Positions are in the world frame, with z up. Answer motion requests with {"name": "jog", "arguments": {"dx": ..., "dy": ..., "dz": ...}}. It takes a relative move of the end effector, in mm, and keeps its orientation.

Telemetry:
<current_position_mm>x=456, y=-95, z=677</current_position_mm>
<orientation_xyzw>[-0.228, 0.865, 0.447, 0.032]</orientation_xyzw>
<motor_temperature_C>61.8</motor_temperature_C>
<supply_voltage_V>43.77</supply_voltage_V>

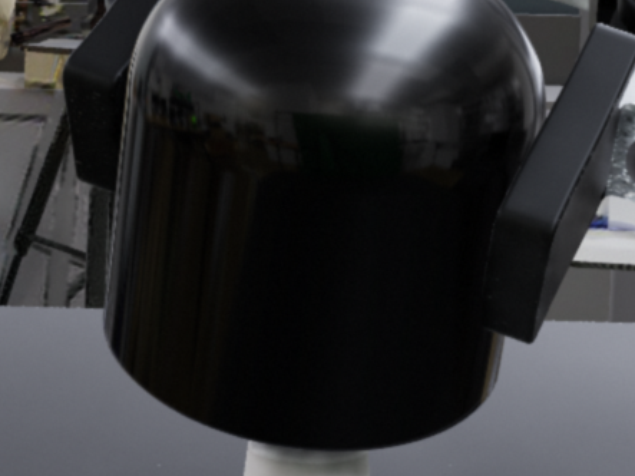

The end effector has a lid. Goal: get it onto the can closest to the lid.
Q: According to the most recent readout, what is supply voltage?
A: 43.77 V
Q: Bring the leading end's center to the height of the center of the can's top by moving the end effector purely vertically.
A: {"name": "jog", "arguments": {"dx": 0, "dy": 0, "dz": -12}}
